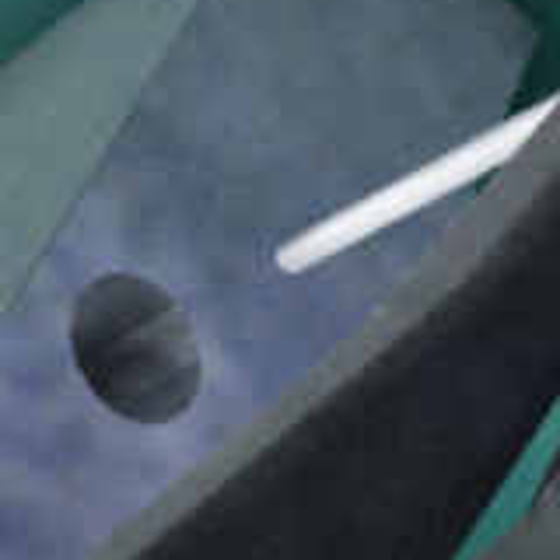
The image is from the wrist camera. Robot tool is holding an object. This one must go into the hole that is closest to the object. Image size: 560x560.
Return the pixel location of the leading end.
(286, 260)

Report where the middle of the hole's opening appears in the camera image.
(136, 347)

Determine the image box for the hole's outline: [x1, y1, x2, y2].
[70, 273, 199, 423]

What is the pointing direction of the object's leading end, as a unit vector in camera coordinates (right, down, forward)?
[-0.59, 0.43, 0.69]

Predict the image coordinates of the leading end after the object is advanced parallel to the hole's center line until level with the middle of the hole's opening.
(217, 303)

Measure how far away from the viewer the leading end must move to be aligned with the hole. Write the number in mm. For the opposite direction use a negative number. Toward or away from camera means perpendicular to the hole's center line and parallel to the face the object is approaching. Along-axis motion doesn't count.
-9.5

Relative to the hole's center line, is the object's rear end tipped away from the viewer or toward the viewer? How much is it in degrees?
toward, 4.9°

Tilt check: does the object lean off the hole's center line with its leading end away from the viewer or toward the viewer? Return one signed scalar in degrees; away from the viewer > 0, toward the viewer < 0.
+4.9

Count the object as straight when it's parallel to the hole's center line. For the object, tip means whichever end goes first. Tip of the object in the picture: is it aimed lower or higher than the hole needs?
higher

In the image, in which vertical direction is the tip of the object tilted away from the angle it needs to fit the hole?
Up

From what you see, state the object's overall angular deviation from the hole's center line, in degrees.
5.4°
